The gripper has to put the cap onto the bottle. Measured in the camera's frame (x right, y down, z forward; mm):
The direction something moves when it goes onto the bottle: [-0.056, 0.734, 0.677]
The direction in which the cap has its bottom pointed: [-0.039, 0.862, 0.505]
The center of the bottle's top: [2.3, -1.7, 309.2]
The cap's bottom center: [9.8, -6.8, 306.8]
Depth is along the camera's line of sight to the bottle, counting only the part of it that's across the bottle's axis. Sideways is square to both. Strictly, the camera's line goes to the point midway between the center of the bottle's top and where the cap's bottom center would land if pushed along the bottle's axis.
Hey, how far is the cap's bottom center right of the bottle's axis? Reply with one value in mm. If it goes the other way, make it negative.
7.0
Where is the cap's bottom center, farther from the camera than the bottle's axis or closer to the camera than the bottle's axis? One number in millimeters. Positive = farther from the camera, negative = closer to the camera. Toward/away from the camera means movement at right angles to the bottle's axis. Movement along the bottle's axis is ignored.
2.3
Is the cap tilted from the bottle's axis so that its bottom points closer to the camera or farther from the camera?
closer
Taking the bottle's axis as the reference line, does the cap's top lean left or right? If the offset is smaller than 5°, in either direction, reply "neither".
neither
